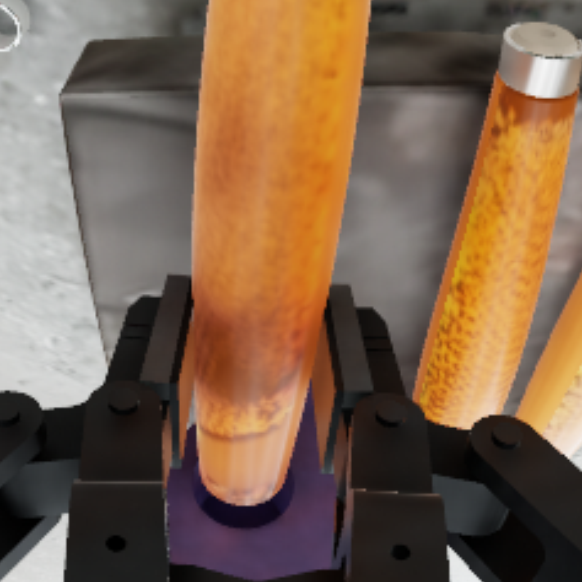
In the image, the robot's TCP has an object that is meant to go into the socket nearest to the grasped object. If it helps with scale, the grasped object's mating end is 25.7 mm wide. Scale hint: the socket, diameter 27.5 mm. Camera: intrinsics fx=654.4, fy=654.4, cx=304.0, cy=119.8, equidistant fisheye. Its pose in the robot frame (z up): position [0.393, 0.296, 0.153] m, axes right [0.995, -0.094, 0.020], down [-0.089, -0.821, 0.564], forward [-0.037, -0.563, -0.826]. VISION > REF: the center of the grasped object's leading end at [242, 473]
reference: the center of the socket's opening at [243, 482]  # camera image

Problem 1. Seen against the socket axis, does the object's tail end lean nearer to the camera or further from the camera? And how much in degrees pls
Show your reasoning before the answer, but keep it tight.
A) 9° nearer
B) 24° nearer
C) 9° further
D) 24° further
If it were straight, the object would be seen about 25° from end-on
It's seen about 34° from end-on
Its tail end leans 34 - 25 = 9° further from the camera, so its leading end points nearer to the camera
Answer: C

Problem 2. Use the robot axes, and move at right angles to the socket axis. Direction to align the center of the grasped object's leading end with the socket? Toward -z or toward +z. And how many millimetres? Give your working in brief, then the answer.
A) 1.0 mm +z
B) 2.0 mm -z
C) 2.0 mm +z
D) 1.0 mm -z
Move to the right ≈ 0.4 mm, along [0.98, -0.20, 0.05]
Move further from the camera ≈ -2.0 mm, along [0.05, -0.01, -1.00]
z: 0.4 × 0.05 + -2.0 × -1.0 = 2.0 mm
Answer: C

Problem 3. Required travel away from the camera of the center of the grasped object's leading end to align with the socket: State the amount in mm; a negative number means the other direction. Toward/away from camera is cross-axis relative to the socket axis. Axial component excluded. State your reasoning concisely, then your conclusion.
Leading end at [242, 473], socket at [243, 482]
Gap along the axis ≈ 1.7 mm
Pushed straight in, it lands at [242, 476]
Its miss has a component of 6.4 px further from the camera
Scale that way ≈ 3.24 px/mm
Offset = 6.4 / 3.24 = 2.0 mm
Answer: -2.0

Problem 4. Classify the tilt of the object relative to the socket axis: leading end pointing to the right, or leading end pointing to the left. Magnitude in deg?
0°

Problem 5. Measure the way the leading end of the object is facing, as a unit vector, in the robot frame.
[-0.21, -0.96, 0.17]

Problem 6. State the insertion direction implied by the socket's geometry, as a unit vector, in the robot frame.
[-0.20, -0.98, 0.00]

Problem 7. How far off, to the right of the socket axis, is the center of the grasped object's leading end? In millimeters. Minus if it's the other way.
-0.4

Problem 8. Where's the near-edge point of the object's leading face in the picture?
[239, 508]

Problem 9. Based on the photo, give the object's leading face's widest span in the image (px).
84 px

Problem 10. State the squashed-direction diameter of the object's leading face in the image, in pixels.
66 px

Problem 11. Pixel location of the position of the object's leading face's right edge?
[284, 477]

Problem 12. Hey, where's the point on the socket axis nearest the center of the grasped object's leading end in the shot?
[243, 480]

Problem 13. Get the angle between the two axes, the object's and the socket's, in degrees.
10°
